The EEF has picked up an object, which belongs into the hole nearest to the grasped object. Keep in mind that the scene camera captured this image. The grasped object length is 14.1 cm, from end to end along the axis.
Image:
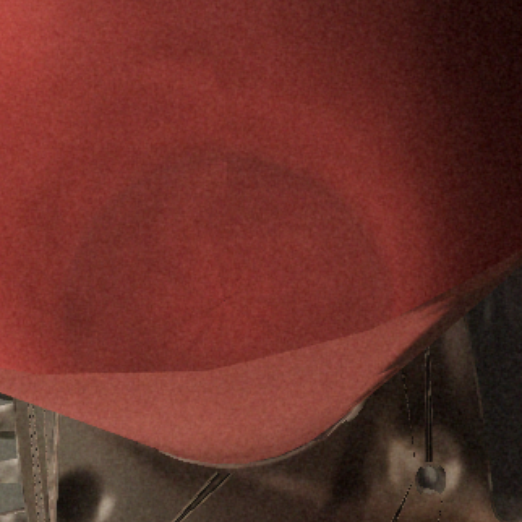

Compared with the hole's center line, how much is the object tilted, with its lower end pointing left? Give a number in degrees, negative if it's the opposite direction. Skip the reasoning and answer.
+1
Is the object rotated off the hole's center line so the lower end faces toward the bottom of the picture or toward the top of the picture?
down
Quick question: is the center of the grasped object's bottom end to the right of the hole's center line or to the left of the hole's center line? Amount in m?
left, 0.0002 m
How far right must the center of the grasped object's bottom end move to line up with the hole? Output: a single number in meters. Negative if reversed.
+0.0002
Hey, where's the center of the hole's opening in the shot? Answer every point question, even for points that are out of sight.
x=226, y=303
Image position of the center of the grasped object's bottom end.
x=223, y=300
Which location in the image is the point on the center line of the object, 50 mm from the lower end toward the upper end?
x=176, y=101
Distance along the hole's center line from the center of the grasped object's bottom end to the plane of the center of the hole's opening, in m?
Can't tell exactly from nearly end-on: about 0.0000 to 0.0050 m. A look from the side would settle it.
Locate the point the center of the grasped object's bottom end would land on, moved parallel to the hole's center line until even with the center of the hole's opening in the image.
x=224, y=304
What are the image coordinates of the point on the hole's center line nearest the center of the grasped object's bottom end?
x=225, y=299
